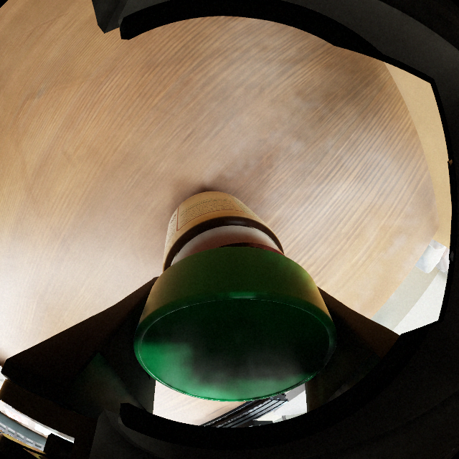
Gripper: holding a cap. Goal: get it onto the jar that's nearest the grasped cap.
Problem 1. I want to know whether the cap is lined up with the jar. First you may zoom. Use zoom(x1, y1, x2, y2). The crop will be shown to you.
zoom(110, 170, 380, 440)
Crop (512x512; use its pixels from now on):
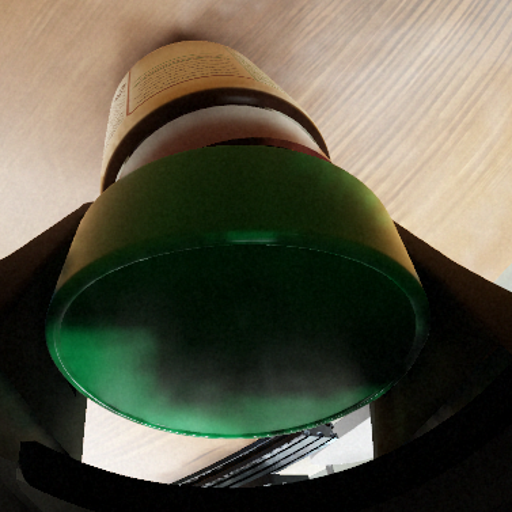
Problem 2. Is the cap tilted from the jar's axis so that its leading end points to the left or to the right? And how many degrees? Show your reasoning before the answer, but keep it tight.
Leading end at (236, 288)
20 mm back along its center line: (239, 372)
If it were straight, that would be at (263, 367)
The difference has a component of 24.2 px to the left
At about 5.9 px/mm, that's 24.2 / 5.9 = 4.1 mm
Its rear end leans asin(4.1 / 20) = 12° that way, so its leading end points to the right
So: 12 degrees right
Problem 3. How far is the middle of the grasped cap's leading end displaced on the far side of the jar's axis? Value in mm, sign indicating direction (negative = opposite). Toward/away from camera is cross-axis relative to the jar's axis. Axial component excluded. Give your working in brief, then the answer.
Leading end at (236, 288), jar at (240, 250)
Gap along the axis ≈ 14.2 mm
Pushed straight on, it lands at (222, 245)
Its miss has a component of 10.9 px nearer to the camera
Scale that way ≈ 3.13 px/mm
Offset = 10.9 / 3.13 = 3.5 mm
So: -3.5
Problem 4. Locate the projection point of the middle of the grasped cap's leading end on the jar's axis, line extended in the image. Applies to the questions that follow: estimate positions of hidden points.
(256, 293)
